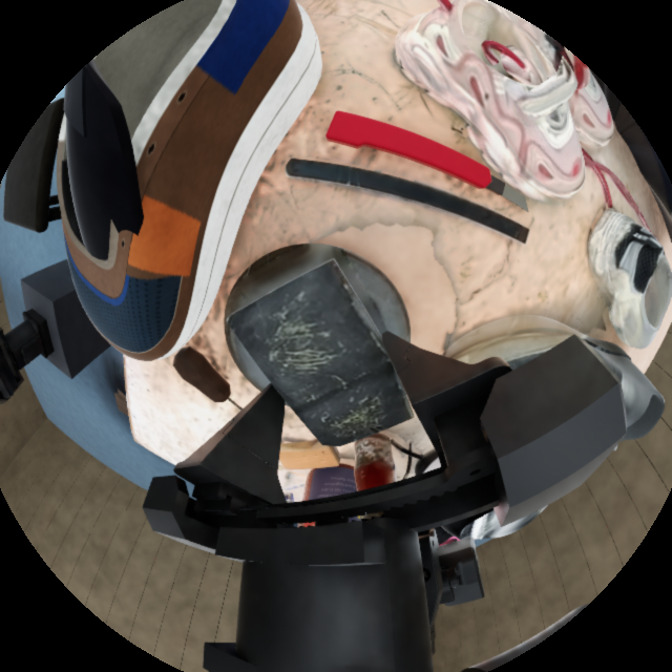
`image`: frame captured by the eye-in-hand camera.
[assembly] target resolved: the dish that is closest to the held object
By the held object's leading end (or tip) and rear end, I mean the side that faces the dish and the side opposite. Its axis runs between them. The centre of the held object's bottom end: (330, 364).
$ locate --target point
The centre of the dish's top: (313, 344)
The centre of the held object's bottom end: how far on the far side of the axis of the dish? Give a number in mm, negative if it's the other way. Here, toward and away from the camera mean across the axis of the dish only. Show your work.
Leading end at (330, 364), dish at (313, 344)
Gap along the axis ≈ 31.2 mm
Pushed straight on, it lands at (333, 338)
Its miss has a component of 9.1 px nearer to the camera
Scale that way ≈ 1.25 px/mm
Offset = 9.1 / 1.25 = 7.3 mm
Answer: -7.3
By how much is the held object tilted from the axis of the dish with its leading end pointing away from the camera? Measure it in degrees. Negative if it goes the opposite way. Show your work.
Leading end at (330, 364)
10 mm back along its center line: (328, 373)
If it were straight, that would be at (328, 374)
The difference has a component of 0.8 px nearer to the camera
At about 1.46 px/mm, that's 0.8 / 1.46 = 0.5 mm
Its rear end leans asin(0.5 / 10) = 3° that way, so its leading end points further from the camera
Answer: 3
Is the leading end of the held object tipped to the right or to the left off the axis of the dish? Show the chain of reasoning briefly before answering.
Leading end at (330, 364)
10 mm back along its center line: (328, 373)
If it were straight, that would be at (328, 374)
The difference has a component of 0.8 px to the left
At about 1.82 px/mm, that's 0.8 / 1.82 = 0.4 mm
Its rear end leans asin(0.4 / 10) = 2° that way, so its leading end points to the right
Answer: Right
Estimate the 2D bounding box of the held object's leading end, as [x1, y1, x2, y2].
[231, 249, 417, 439]
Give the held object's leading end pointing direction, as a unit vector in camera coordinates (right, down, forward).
[0.08, -0.41, 0.91]
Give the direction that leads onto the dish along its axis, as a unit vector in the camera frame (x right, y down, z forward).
[0.04, -0.46, 0.88]
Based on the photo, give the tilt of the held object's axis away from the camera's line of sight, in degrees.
31°
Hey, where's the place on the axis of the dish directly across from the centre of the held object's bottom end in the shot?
(307, 370)
